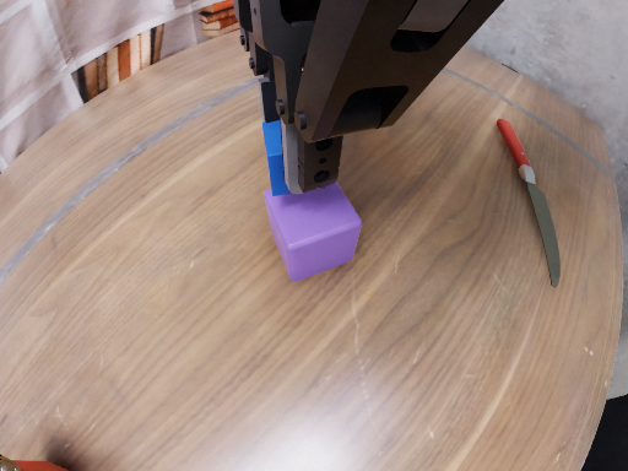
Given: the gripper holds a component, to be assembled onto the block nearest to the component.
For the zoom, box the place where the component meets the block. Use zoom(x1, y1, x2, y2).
zoom(200, 110, 400, 310)
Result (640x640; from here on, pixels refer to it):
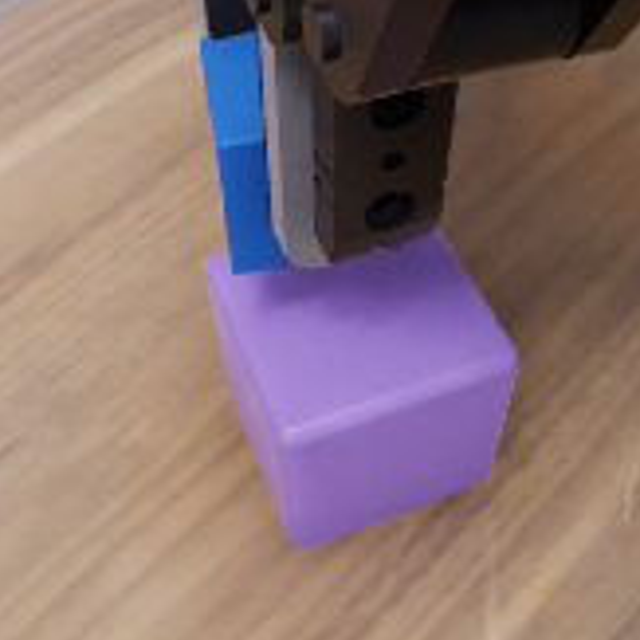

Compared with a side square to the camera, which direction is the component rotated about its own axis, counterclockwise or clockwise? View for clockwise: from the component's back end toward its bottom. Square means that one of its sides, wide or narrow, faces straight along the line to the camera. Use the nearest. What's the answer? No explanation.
Counterclockwise

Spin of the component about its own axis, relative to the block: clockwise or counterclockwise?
Clockwise

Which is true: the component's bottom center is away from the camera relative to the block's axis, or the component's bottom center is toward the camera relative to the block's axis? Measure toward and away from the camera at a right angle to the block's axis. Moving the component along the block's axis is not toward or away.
Away

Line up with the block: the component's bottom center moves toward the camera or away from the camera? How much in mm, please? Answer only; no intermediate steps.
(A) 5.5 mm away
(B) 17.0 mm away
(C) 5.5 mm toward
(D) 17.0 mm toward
C

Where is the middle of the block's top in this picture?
(355, 301)

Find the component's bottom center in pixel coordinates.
(303, 204)

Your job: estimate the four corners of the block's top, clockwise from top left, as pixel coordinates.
(202, 254), (416, 191), (523, 355), (281, 440)

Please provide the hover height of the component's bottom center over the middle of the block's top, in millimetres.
17.2

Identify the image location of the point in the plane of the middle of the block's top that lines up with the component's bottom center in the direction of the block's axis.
(308, 278)
